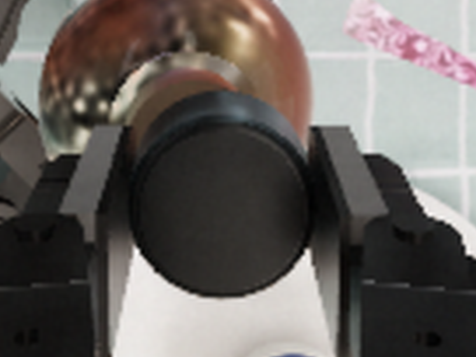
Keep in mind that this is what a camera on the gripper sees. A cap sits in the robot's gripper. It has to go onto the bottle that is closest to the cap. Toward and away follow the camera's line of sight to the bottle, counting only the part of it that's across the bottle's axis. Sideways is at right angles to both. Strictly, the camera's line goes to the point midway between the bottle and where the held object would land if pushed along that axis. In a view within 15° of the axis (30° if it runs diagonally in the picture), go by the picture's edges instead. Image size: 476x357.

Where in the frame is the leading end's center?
(220, 175)
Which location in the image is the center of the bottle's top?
(194, 149)
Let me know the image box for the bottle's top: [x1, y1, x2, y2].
[124, 80, 263, 219]
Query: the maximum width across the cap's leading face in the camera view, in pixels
175 px
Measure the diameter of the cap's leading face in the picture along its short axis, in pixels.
169 px
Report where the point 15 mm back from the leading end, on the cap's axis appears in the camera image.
(222, 208)
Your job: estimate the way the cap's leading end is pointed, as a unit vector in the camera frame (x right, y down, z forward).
[0.01, -0.10, 1.00]
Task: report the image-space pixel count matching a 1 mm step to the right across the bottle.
5.6
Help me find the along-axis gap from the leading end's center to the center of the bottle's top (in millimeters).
4.4 mm
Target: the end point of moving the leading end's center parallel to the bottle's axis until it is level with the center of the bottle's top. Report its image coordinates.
(217, 168)
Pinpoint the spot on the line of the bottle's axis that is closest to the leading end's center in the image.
(196, 156)
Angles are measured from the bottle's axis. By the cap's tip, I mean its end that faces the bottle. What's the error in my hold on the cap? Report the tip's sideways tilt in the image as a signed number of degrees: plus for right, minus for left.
7°
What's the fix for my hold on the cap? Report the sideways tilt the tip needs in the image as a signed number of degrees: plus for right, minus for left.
-7°
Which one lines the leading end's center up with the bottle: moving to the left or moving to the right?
Left
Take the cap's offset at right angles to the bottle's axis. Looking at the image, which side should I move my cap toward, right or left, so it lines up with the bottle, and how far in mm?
Left, 2.8 mm
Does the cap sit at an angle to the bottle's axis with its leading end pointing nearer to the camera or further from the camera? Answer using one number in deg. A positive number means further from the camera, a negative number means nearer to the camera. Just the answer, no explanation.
-2
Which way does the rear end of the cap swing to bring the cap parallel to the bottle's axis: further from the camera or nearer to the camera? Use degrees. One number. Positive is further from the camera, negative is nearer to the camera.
-2
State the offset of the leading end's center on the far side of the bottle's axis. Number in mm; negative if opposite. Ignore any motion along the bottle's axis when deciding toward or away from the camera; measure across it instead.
+4.7
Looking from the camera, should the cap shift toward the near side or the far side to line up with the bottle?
Near side
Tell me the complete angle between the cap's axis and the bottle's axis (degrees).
7°
